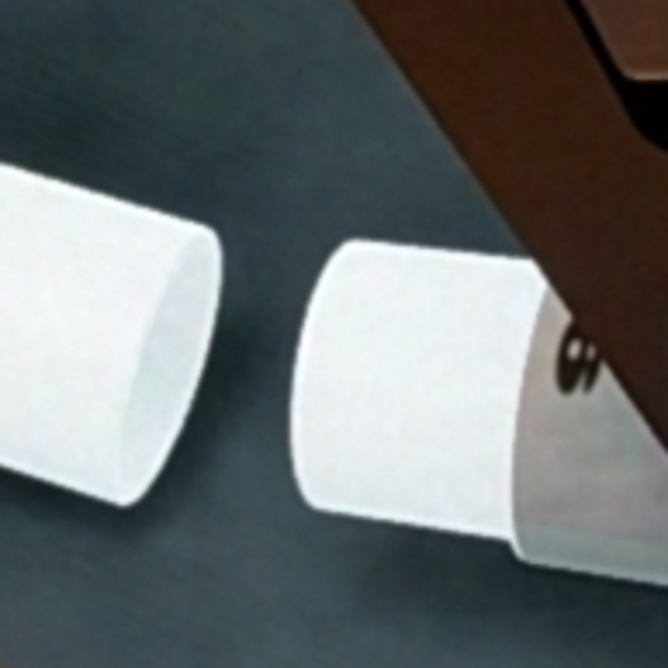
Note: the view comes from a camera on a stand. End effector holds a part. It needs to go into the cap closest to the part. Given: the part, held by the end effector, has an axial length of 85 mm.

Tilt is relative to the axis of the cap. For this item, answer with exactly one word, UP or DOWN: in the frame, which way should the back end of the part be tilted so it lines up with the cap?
DOWN
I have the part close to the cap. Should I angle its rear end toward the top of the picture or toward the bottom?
Bottom
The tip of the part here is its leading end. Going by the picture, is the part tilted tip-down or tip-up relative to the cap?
tip-down
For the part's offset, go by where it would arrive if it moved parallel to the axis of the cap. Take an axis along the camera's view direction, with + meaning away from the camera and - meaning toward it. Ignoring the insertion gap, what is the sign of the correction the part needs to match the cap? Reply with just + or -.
+
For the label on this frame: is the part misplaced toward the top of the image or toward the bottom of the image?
Top
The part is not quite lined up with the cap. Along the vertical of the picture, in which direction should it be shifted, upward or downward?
Downward
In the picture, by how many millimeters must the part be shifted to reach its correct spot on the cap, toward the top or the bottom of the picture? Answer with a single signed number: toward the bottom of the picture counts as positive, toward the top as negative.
+3.5 mm
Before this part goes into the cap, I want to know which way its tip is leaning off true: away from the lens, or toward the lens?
Away from the lens
